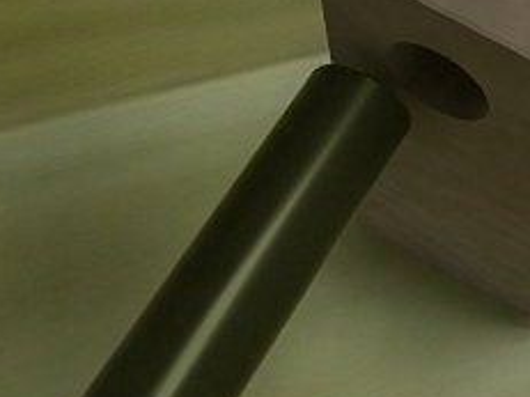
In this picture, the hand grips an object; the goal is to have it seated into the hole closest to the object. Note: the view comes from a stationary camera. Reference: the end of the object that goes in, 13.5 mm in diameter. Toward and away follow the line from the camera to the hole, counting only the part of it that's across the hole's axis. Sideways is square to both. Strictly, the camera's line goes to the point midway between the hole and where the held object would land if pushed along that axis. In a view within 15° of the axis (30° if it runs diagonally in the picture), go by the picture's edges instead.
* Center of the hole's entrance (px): (436, 83)
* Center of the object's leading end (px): (364, 97)
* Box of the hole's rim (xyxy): [385, 41, 489, 120]
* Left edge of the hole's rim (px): (385, 47)
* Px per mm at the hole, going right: 8.5
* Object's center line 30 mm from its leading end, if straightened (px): (209, 305)
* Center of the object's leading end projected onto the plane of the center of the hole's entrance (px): (378, 78)
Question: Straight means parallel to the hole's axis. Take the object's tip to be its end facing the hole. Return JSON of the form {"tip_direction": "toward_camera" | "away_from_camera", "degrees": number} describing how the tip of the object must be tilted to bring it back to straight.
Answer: {"tip_direction": "toward_camera", "degrees": 5}
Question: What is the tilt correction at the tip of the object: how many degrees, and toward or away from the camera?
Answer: 5° toward the camera
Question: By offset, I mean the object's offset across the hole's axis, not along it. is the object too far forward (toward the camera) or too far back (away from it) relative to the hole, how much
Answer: too far back, 9 mm
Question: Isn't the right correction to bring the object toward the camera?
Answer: Yes
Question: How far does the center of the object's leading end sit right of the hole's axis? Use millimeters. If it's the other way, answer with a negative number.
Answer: -6
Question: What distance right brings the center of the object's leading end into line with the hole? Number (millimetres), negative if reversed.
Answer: 6
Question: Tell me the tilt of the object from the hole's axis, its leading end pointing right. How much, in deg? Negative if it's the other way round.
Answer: -3
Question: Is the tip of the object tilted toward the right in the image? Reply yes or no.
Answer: no
